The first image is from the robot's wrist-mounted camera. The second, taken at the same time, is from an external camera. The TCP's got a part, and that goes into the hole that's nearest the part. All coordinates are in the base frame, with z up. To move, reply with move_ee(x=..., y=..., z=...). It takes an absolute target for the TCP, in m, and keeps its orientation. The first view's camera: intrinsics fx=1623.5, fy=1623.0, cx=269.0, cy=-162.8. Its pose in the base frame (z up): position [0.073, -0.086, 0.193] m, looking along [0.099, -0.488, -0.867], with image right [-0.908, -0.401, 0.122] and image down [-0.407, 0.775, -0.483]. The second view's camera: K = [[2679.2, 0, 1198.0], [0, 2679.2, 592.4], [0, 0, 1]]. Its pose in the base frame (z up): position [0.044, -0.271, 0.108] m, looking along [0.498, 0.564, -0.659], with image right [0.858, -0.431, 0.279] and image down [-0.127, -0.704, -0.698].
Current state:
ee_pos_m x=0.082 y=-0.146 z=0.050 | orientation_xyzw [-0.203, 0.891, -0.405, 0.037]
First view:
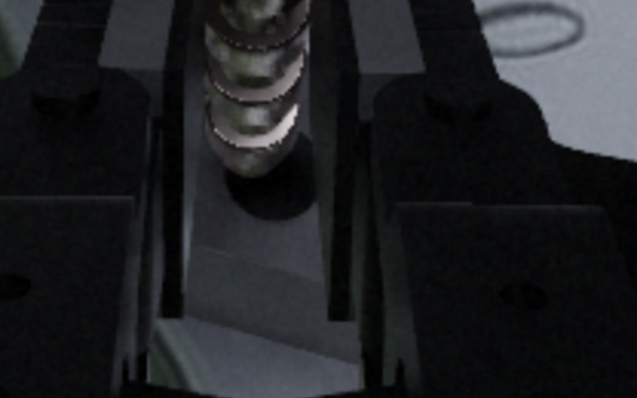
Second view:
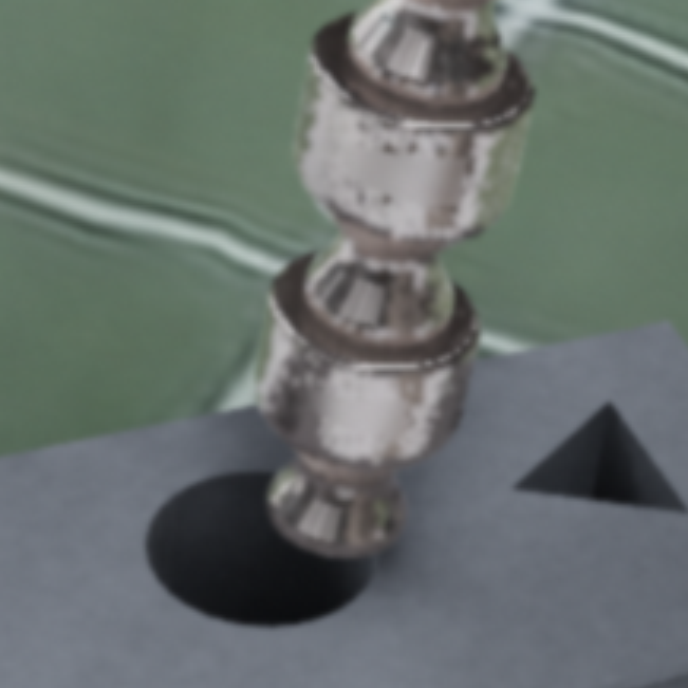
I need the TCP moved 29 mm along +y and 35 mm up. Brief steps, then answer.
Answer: Now at x=0.082 y=-0.146 z=0.050
Move by x=0.000 y=0.029 z=0.035
x: 0.082 + 0.000 = 0.082
y: -0.146 + 0.029 = -0.117
z: 0.050 + 0.035 = 0.085
=> move_ee(x=0.082, y=-0.117, z=0.085)
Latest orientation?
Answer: [-0.203, 0.891, -0.405, 0.037]
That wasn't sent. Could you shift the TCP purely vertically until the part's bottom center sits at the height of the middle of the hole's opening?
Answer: move_ee(x=0.082, y=-0.146, z=0.048)
